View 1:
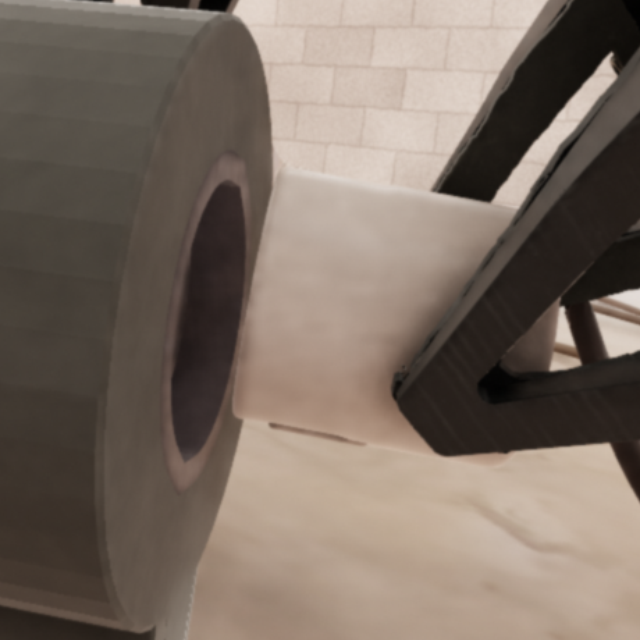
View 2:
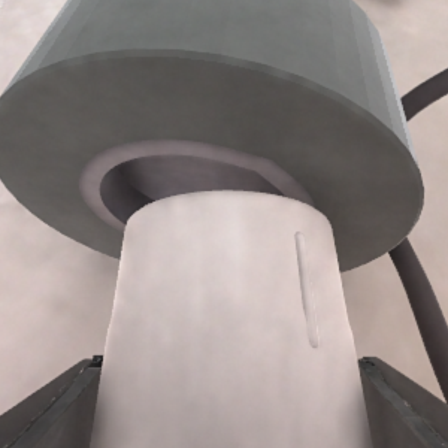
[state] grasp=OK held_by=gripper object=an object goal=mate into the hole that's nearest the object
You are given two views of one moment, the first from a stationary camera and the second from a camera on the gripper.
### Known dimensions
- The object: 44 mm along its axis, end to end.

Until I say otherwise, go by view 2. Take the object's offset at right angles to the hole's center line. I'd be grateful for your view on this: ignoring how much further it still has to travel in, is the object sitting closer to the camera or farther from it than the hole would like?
closer

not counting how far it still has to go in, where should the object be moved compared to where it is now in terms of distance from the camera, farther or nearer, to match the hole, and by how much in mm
farther, 4 mm

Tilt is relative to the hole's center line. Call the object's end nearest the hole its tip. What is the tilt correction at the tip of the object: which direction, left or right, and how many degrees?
Right, 7°

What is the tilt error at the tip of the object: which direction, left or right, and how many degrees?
Left, 7°

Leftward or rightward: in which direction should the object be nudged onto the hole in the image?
Leftward

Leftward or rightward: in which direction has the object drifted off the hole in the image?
Rightward

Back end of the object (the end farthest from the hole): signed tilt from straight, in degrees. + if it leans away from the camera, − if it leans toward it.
5°

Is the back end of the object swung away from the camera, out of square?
Yes

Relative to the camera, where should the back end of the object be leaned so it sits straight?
Toward the camera
